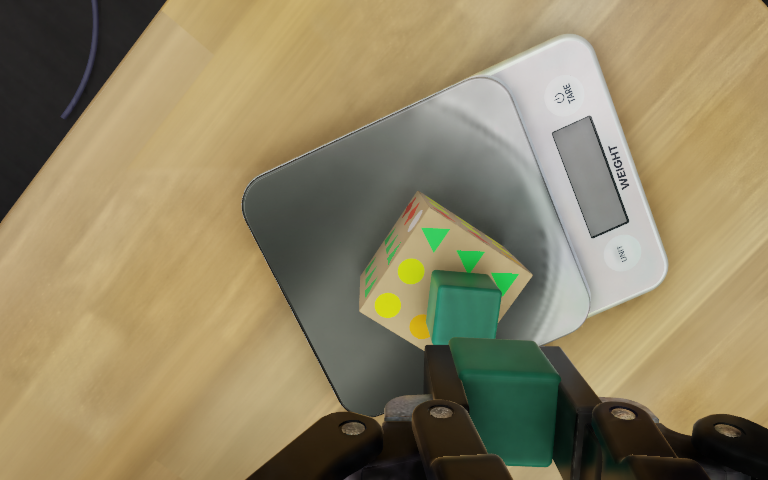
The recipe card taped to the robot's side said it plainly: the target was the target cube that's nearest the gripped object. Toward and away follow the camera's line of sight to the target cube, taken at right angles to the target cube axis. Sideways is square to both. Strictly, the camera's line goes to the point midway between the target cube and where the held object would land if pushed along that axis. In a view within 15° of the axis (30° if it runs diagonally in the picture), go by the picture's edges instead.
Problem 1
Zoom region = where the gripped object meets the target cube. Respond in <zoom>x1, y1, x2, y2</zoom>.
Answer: <zoom>350, 230, 570, 450</zoom>
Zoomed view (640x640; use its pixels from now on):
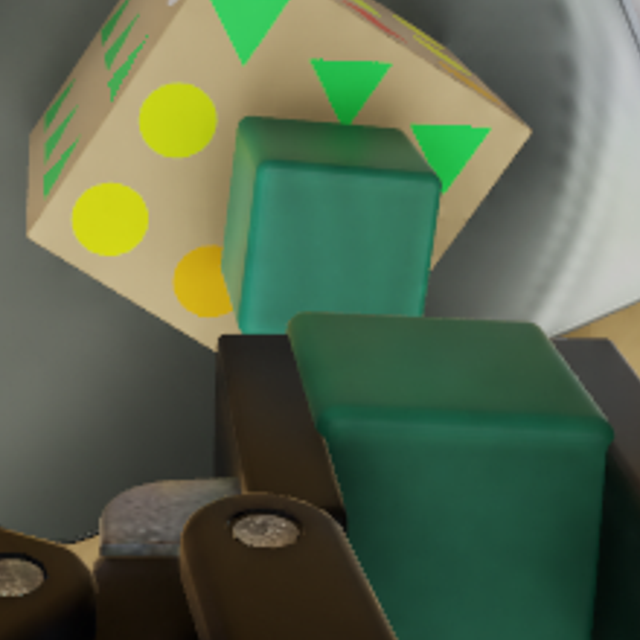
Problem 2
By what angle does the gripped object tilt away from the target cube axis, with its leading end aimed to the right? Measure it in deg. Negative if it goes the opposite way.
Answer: 1
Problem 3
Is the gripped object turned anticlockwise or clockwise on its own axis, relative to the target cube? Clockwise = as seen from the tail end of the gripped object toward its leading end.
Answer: anticlockwise
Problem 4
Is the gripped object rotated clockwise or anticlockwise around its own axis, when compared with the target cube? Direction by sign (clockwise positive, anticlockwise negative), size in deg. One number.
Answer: -3
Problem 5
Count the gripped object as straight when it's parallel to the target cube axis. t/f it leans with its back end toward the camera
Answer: true
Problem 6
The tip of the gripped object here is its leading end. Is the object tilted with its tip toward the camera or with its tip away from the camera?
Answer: It's tilted 2° with its tip away from the camera.
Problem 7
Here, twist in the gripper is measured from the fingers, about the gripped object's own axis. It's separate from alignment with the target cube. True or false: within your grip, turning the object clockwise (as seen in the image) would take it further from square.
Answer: True
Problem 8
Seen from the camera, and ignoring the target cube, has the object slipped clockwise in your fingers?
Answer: Yes
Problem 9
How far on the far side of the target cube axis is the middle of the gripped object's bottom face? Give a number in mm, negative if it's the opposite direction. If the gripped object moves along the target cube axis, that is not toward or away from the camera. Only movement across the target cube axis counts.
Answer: -5.3
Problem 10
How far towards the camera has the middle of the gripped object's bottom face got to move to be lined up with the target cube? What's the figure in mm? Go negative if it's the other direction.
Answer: -5.3
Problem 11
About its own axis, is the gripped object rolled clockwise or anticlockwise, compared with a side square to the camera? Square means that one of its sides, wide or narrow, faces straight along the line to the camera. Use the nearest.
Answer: clockwise
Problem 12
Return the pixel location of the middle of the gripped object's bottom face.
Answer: [403, 431]
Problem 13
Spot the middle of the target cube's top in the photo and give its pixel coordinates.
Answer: [341, 259]
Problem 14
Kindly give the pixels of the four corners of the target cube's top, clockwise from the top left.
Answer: [260, 163], [445, 178], [419, 353], [238, 339]
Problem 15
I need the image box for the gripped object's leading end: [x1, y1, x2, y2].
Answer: [268, 305, 542, 553]
